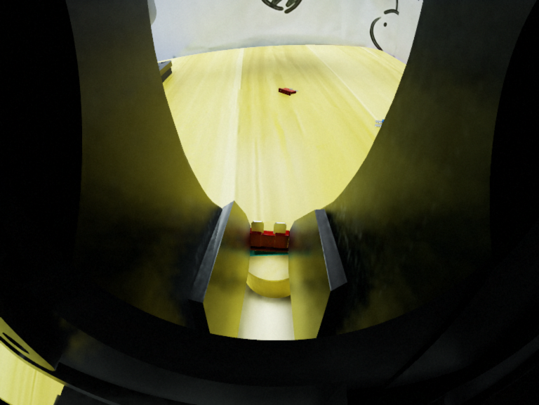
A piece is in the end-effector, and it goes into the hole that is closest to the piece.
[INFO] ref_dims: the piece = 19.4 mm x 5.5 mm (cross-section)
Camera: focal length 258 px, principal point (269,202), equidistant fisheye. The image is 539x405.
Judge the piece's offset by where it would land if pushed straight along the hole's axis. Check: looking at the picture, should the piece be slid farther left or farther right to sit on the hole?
Farther right

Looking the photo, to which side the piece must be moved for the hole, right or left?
Right

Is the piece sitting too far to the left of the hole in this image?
Yes

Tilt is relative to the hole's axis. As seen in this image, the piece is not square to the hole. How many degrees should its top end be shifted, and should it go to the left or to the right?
5 degrees, to the left

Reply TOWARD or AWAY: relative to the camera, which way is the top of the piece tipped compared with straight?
TOWARD

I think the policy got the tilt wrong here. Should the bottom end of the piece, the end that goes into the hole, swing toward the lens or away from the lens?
toward

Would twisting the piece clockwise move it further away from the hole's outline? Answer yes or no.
Yes
